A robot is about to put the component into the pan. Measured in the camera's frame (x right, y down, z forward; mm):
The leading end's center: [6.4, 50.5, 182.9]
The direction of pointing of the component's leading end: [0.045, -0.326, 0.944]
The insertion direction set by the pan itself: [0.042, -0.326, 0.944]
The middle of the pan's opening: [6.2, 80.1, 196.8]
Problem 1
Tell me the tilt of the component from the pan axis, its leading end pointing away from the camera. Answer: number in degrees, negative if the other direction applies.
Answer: 0
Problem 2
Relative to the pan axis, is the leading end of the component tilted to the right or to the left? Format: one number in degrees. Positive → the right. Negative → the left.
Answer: 0
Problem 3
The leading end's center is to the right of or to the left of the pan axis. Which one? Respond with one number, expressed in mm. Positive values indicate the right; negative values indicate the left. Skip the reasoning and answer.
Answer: 0
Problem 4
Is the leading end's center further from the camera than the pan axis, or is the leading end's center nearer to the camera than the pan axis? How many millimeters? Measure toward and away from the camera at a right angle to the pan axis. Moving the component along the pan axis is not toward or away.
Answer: 33 mm nearer
